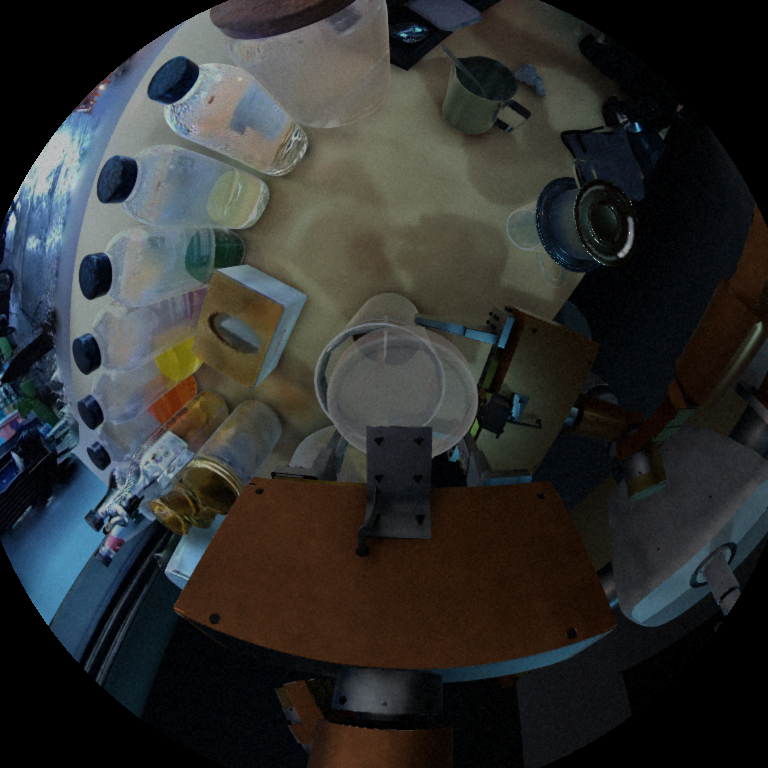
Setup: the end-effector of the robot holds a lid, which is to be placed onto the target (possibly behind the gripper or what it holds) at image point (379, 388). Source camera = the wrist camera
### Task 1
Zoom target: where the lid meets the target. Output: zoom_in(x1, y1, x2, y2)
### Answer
zoom_in(230, 280, 510, 560)
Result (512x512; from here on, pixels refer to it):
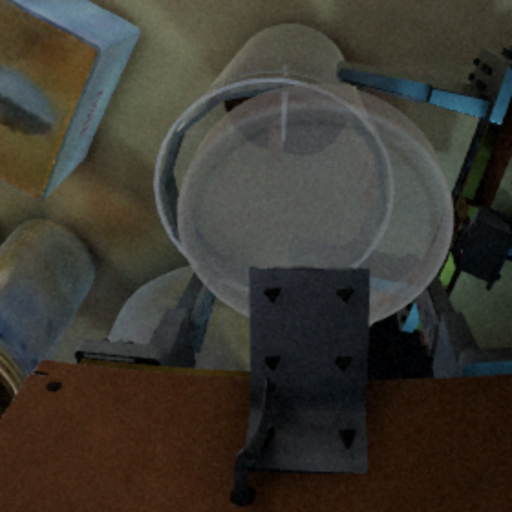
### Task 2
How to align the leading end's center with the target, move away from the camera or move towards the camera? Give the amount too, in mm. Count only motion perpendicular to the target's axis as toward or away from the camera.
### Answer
away, 1.4 mm
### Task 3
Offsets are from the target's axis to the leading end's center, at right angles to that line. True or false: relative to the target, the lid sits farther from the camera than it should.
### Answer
False
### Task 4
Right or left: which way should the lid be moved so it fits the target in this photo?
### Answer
left
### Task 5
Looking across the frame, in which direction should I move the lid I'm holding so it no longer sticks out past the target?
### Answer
To the left.
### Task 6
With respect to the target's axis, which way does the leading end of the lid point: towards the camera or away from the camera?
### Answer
towards
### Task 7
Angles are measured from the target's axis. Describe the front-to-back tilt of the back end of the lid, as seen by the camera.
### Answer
Leaning away from the camera
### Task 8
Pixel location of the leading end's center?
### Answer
(315,208)
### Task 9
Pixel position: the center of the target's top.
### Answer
(272,199)
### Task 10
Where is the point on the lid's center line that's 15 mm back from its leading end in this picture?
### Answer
(314,231)
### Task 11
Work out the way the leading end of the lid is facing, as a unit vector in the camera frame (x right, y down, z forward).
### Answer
[0.08, -0.51, 0.86]
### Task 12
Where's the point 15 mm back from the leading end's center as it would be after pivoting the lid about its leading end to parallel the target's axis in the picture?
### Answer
(316,228)
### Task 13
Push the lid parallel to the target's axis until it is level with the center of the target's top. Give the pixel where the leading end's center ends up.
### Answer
(315,198)
